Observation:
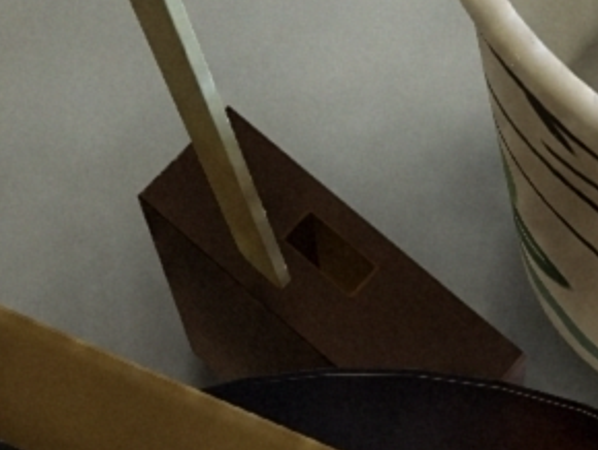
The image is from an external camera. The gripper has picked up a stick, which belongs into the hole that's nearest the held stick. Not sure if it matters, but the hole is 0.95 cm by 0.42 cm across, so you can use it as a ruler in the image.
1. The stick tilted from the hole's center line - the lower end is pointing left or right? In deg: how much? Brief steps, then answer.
Lower end at (266, 269)
50 mm back along its center line: (179, 59)
If it were straight, that would be at (224, 76)
The difference has a component of 42.1 px left
At about 12.06 px/mm, that's 42.1 / 12.06 = 3.5 mm
Its back end leans asin(3.5 / 50) = 4° that way, so its lower end points right
So: 4° right
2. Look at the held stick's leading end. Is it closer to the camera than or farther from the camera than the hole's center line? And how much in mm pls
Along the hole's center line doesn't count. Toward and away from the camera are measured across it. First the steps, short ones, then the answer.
Lower end at (266, 269), hole at (329, 252)
Gap along the axis ≈ 3.1 mm
Pushed straight in, it lands at (268, 278)
Its miss has a component of 13.9 px closer to the camera
Scale that way ≈ 8.98 px/mm
Offset = 13.9 / 8.98 = 1.5 mm
So: 1.5 mm closer
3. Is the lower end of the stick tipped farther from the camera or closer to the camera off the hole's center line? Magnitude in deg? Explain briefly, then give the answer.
Lower end at (266, 269)
50 mm back along its center line: (179, 59)
If it were straight, that would be at (224, 76)
The difference has a component of 25.7 px farther from the camera
At about 10.88 px/mm, that's 25.7 / 10.88 = 2.4 mm
Its back end leans asin(2.4 / 50) = 3° that way, so its lower end points closer to the camera
So: 3° closer
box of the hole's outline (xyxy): [283, 210, 376, 295]
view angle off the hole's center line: 19°
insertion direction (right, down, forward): [-0.02, 0.44, 0.90]
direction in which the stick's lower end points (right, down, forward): [0.06, 0.47, 0.88]
